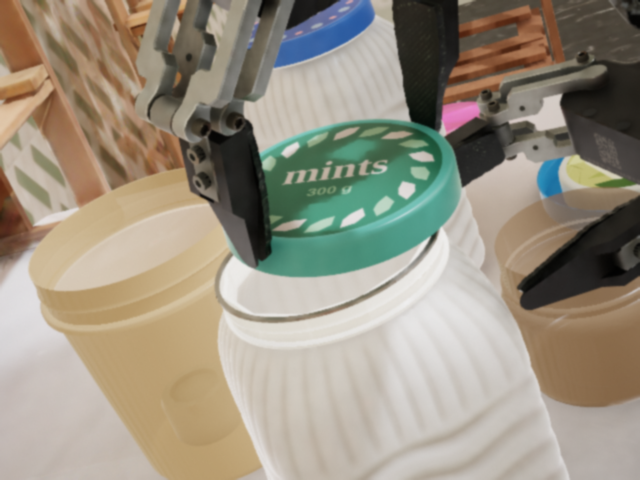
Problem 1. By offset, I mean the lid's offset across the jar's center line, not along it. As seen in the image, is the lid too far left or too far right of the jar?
Too far right
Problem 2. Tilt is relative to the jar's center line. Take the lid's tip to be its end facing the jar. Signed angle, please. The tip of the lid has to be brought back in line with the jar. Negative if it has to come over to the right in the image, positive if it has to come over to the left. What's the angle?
-4.6°
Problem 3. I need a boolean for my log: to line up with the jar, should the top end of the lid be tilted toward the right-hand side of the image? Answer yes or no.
no
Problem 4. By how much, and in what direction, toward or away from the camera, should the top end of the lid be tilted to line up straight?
4.0° away from the camera
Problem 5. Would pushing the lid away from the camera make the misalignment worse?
Yes
